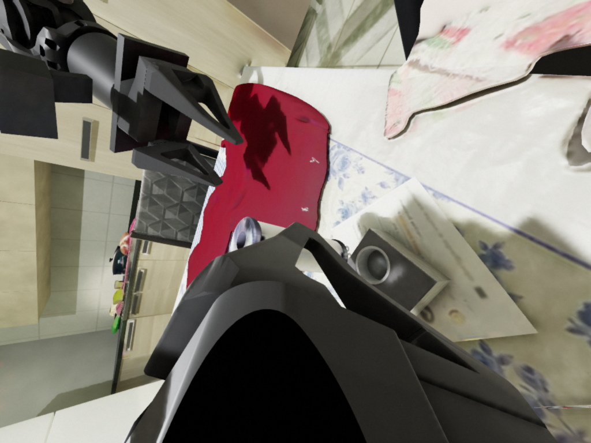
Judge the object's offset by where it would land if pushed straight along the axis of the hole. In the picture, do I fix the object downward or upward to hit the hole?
Fix it downward in the picture.

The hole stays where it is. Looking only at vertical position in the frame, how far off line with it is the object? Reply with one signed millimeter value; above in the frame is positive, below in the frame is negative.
+5 mm

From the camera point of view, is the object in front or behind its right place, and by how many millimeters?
Behind, 3 mm

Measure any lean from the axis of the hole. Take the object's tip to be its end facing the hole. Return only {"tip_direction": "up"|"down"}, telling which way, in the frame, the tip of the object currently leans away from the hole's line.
{"tip_direction": "down"}

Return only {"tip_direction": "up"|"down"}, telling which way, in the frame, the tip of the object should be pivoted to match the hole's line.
{"tip_direction": "up"}
